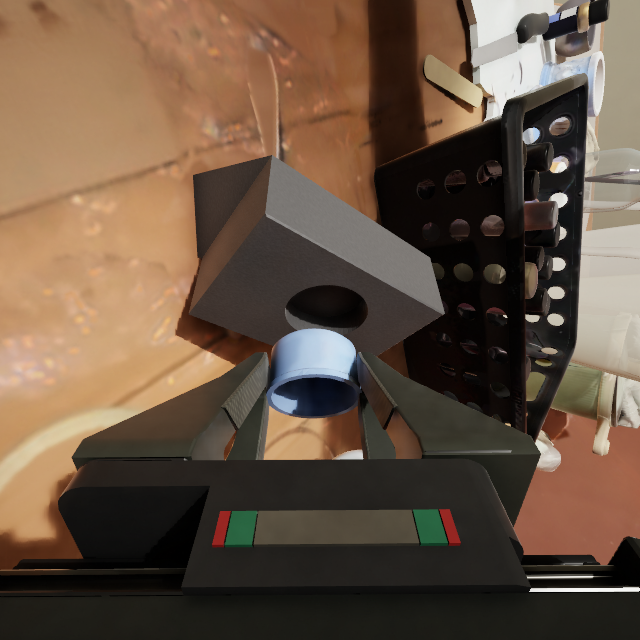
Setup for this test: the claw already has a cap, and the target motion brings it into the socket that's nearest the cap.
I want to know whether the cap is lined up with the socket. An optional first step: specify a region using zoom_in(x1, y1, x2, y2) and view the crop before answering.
zoom_in(180, 260, 390, 470)
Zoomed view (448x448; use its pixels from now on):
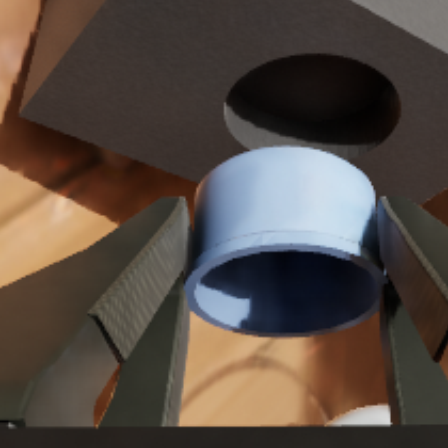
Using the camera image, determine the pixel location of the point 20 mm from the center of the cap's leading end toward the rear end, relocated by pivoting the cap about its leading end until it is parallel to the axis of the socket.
(285, 295)
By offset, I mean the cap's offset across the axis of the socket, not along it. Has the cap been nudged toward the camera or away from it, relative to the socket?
Toward it
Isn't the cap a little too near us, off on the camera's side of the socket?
Yes
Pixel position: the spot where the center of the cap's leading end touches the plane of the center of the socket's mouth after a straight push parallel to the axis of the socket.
(284, 103)
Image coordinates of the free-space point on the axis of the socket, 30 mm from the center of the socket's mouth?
(316, 247)
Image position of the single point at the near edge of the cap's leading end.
(282, 141)
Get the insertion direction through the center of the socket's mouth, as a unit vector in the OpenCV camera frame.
[-0.01, -0.80, 0.61]
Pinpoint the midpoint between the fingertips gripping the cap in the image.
(284, 228)
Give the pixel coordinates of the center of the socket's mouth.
(312, 114)
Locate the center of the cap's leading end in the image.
(284, 193)
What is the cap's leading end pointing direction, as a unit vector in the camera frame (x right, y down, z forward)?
[-0.02, -0.79, 0.61]
